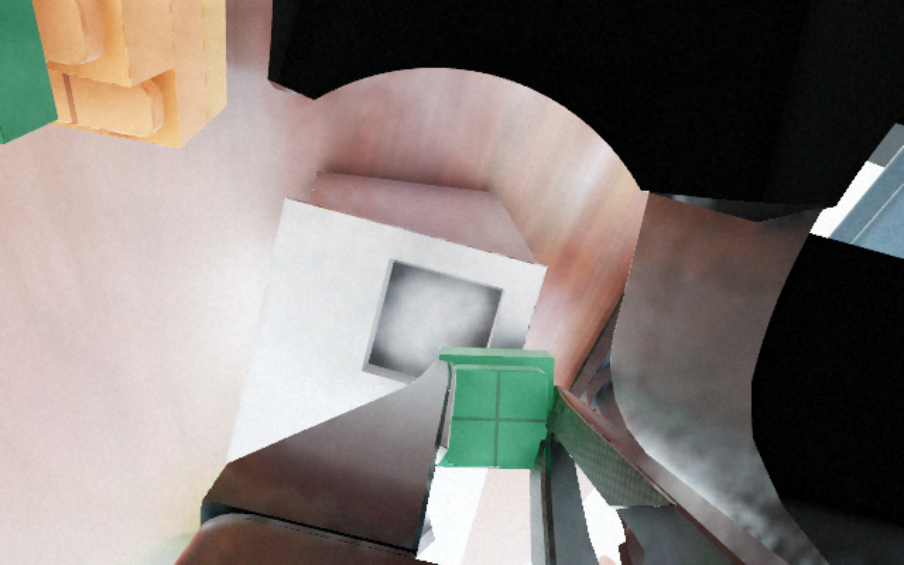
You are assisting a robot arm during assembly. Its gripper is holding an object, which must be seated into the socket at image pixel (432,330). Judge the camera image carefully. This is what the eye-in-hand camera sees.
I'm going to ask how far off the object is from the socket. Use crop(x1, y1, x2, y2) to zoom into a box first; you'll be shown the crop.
crop(260, 65, 760, 565)
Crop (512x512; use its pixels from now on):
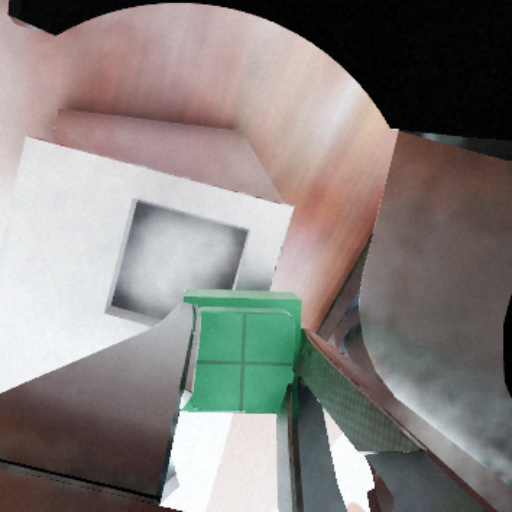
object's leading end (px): [237, 344]
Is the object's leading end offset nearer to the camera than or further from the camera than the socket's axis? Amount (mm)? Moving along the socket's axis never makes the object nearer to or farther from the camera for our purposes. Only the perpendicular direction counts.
17.6 mm further
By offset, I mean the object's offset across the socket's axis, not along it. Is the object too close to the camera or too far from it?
Too far
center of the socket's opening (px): [176, 272]
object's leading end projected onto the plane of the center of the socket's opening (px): [236, 339]
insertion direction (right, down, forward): [0.06, -0.08, 0.99]
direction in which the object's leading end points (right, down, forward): [-0.01, -0.06, 1.00]
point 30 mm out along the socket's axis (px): [162, 298]
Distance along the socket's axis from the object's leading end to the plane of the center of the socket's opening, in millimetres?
Hard to tell when looking along the axis: probably 0 to 9 mm. A look from the side would settle it.
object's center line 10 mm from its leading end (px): [240, 357]
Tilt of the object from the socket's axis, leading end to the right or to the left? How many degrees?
4° left
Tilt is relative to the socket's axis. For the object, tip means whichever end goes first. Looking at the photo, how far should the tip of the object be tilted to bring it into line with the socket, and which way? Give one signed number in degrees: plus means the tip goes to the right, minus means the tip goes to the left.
4°
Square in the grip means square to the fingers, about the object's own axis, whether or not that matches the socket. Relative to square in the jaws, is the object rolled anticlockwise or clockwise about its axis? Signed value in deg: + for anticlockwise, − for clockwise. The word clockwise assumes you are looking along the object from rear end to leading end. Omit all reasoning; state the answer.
12
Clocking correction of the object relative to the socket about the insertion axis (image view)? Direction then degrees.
CW 13 deg
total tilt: 4°
